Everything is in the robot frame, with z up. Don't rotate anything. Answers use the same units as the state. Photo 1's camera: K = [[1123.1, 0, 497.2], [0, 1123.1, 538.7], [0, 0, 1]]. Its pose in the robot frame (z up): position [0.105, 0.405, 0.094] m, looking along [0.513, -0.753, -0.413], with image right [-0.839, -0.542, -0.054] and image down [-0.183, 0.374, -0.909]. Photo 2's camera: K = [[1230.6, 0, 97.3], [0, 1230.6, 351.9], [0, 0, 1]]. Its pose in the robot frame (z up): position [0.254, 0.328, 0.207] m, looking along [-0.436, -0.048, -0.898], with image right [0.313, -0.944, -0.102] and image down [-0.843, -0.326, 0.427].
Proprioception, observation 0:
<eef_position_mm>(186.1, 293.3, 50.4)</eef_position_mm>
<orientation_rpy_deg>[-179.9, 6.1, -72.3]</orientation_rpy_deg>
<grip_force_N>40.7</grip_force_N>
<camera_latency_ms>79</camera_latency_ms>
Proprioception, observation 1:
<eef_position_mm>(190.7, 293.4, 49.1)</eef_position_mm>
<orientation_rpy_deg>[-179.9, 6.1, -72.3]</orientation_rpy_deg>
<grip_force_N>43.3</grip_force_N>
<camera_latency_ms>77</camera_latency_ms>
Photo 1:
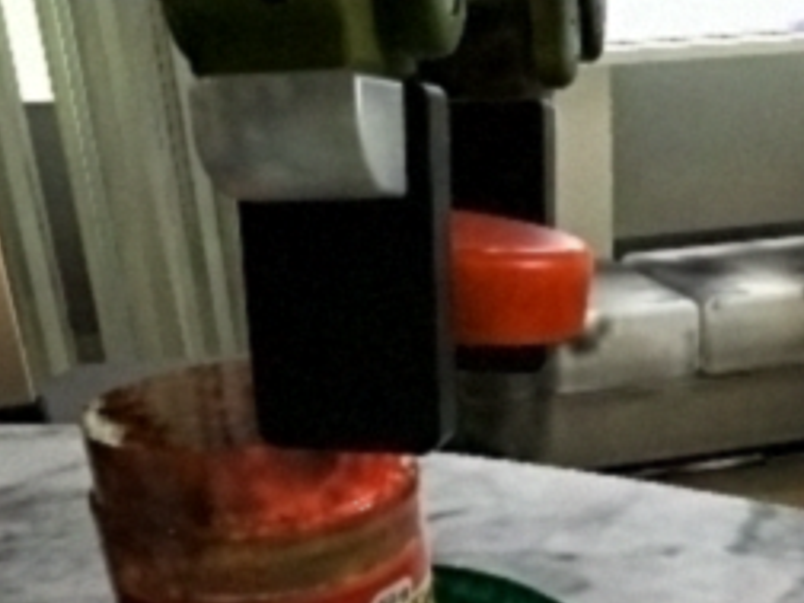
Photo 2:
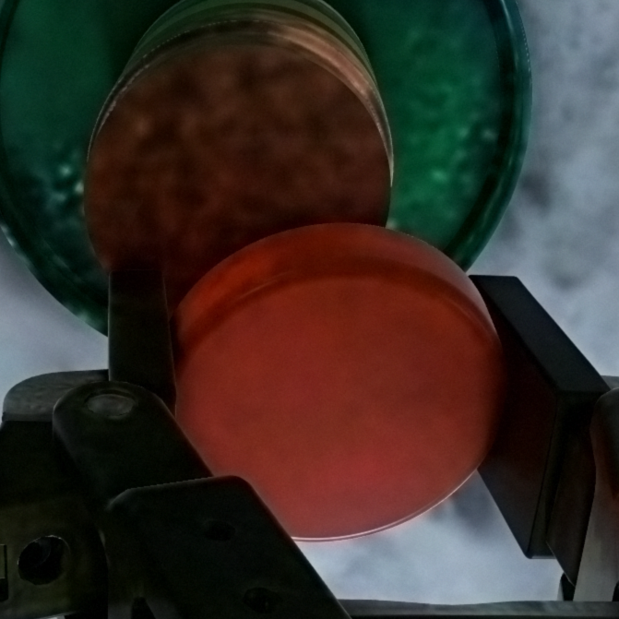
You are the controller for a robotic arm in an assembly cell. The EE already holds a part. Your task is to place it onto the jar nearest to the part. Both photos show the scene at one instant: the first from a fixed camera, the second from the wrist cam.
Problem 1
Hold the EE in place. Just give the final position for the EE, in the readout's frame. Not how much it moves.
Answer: (190.7, 293.4, 49.1)
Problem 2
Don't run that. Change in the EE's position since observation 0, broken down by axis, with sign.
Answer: (4.6, 0.1, -1.3)
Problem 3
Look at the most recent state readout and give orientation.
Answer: [-179.9, 6.1, -72.3]
